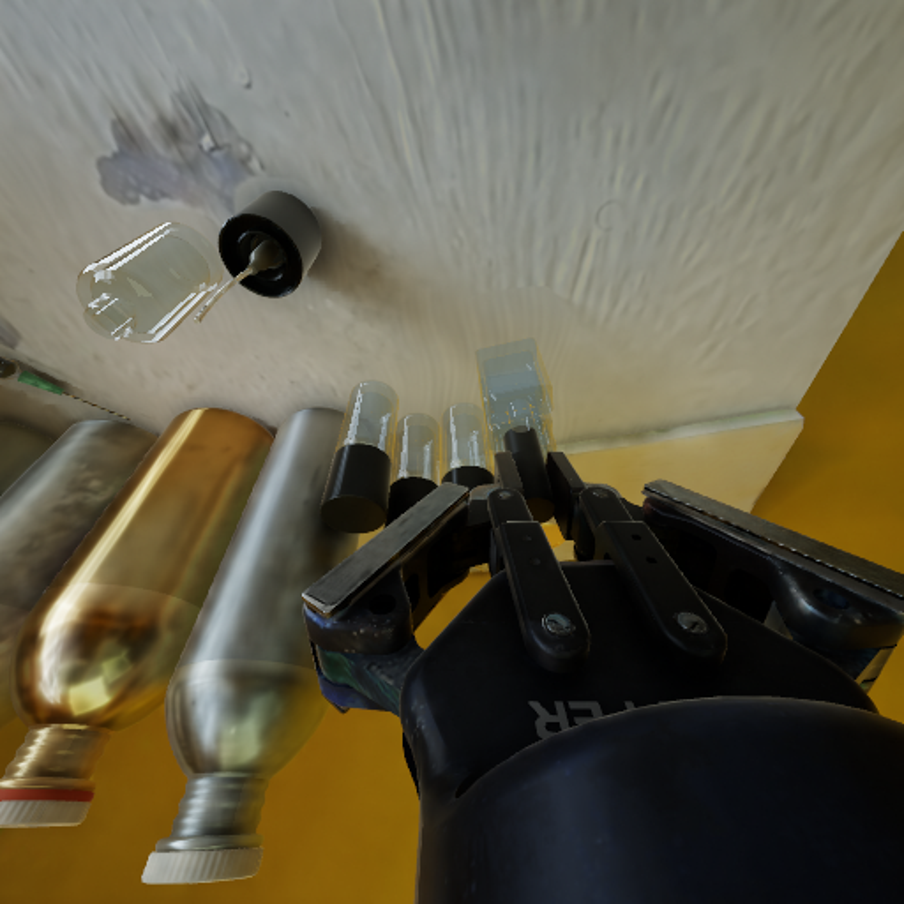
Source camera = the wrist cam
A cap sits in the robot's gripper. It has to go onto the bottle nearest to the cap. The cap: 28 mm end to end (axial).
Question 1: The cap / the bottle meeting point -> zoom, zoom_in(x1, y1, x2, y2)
zoom_in(410, 370, 590, 550)
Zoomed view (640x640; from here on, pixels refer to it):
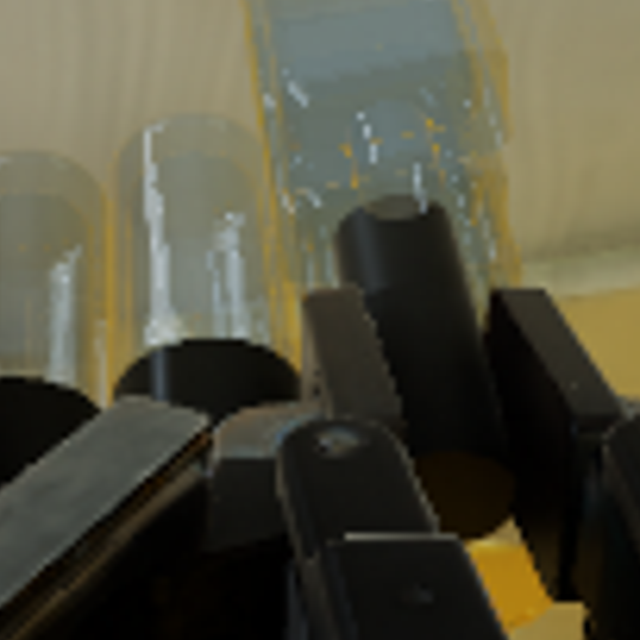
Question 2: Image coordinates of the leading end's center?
[406, 336]
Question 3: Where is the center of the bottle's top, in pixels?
[399, 186]
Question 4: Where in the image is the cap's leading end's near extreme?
[394, 285]
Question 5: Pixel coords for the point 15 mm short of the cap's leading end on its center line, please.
[423, 423]
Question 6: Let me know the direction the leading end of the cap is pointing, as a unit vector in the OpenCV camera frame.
[-0.01, -0.69, 0.72]
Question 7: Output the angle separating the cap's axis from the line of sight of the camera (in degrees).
47
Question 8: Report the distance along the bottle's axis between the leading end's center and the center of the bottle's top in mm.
21.8 mm
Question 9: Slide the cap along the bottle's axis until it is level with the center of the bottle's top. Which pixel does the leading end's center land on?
[382, 223]
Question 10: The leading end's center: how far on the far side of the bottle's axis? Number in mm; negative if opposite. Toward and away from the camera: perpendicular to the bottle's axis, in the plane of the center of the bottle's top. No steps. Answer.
6.2
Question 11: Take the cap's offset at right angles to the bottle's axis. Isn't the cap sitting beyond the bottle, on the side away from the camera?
Yes
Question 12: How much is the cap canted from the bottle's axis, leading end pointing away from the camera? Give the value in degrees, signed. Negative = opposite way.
2
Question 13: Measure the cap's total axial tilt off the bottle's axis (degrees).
2
